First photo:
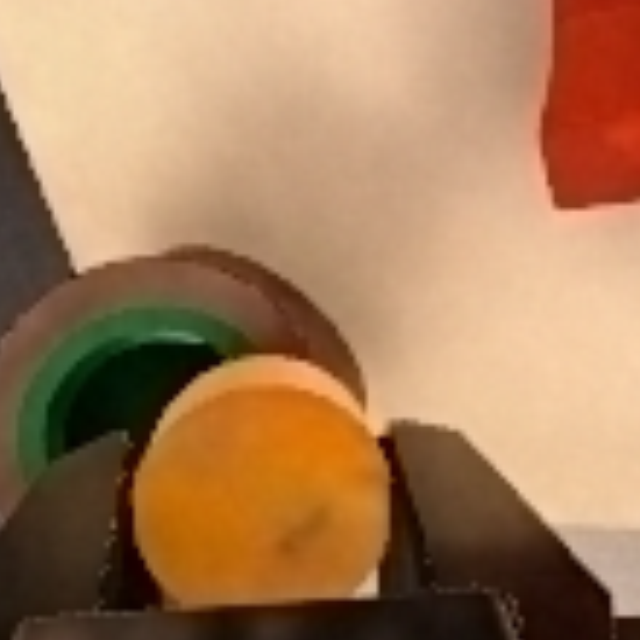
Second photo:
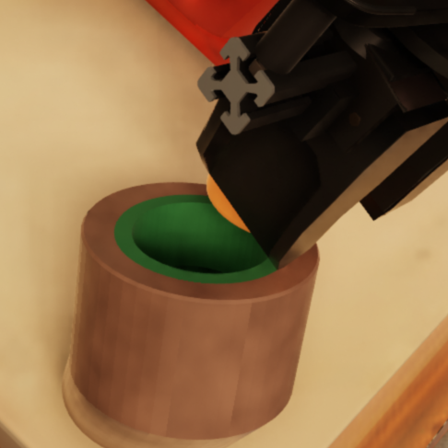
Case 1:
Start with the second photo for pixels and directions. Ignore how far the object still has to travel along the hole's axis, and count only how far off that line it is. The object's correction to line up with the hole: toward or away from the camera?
Toward
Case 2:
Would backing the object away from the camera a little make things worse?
Yes
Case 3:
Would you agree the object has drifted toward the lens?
No
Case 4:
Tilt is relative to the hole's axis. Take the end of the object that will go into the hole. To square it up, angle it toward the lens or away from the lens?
Toward the lens
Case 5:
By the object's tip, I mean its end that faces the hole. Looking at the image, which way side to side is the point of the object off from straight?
Left
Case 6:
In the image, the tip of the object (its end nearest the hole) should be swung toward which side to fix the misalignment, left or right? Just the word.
right
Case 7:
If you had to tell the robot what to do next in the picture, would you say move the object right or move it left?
I'd say move it left.
